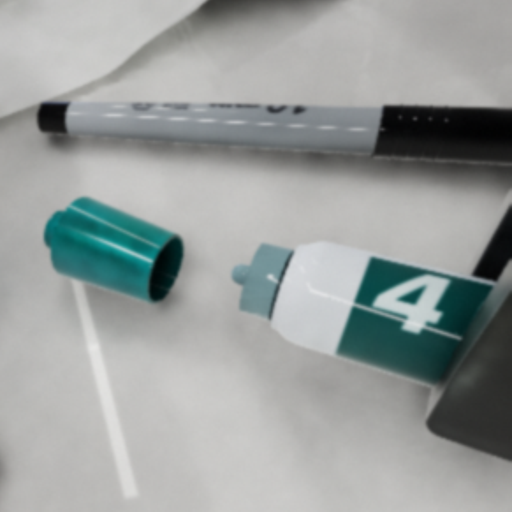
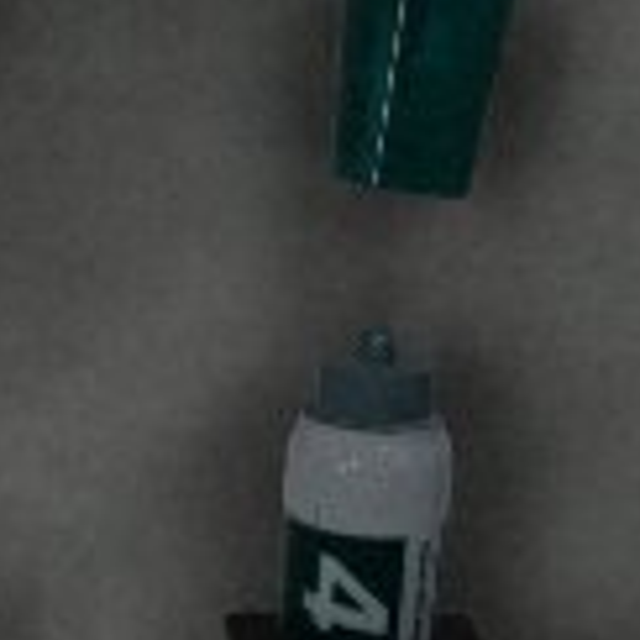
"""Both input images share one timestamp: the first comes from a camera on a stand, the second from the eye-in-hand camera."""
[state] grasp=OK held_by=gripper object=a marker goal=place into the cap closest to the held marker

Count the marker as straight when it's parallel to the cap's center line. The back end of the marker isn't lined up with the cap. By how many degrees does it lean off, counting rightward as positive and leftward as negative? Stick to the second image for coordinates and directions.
+5°
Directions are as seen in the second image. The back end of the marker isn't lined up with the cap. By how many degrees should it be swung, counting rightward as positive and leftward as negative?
-5°
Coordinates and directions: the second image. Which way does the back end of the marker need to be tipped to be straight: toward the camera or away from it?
The back end needs to be tipped toward the camera.
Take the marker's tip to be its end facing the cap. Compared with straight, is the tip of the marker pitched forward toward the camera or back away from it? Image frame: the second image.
The tip is pitched forward toward the camera.
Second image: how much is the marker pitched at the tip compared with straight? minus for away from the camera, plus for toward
+2°
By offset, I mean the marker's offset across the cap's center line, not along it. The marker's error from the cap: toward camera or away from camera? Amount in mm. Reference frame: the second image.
Toward camera, 7 mm.
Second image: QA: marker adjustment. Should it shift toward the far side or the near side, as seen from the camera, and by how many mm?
Far side, 7 mm
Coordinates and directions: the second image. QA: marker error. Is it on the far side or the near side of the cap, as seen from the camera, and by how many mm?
Near side, 7 mm
